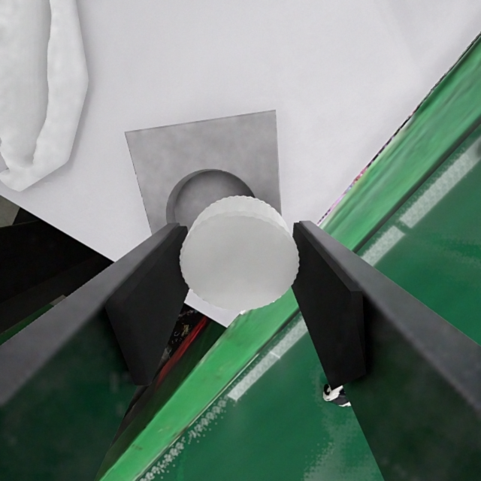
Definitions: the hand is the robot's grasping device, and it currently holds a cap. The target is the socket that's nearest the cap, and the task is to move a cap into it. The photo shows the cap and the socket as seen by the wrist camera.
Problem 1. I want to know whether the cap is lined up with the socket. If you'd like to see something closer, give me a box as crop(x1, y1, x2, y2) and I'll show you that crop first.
crop(130, 80, 370, 320)
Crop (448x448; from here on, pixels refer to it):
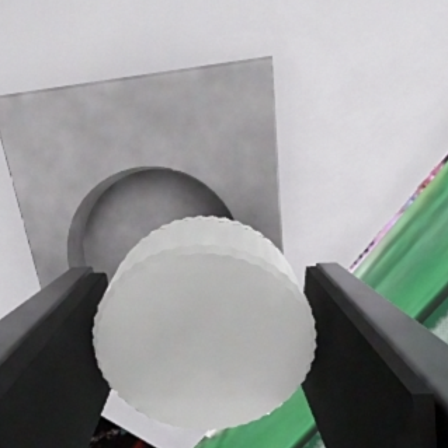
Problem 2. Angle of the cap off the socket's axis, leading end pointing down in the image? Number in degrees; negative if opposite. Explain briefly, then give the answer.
Leading end at [205, 303]
10 mm back along its center line: [204, 327]
If it were straight, that would be at [203, 319]
The difference has a component of 8.3 px down in the image
At about 4.9 px/mm, that's 8.3 / 4.9 = 1.7 mm
Its tail end leans asin(1.7 / 10) = 10° that way, so its leading end points up in the image
Answer: -10
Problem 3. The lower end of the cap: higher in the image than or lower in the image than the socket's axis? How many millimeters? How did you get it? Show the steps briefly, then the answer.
Leading end at [205, 303], socket at [154, 259]
Gap along the axis ≈ 11.6 mm
Pushed straight in, it lands at [206, 288]
Its miss has a component of 28.8 px down in the image
Scale that way ≈ 3.97 px/mm
Offset = 28.8 / 3.97 = 7.3 mm
Answer: 7.3 mm lower
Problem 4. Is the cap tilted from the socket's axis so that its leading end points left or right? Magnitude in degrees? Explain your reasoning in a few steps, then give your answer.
Leading end at [205, 303]
10 mm back along its center line: [204, 327]
If it were straight, that would be at [203, 319]
The difference has a component of 0.8 px right
At about 5.26 px/mm, that's 0.8 / 5.26 = 0.2 mm
Its tail end leans asin(0.2 / 10) = 1° that way, so its leading end points left
Answer: 1° left
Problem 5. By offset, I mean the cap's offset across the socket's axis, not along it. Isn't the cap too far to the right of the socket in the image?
Yes
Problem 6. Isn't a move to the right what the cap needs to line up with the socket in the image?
No
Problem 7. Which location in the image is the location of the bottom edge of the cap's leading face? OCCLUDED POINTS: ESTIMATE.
[205, 373]
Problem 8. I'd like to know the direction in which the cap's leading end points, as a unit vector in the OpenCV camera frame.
[0.01, -0.46, 0.89]
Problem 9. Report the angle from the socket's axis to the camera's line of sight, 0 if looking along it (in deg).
15
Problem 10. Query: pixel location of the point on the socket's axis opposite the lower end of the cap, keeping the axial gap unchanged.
[145, 270]
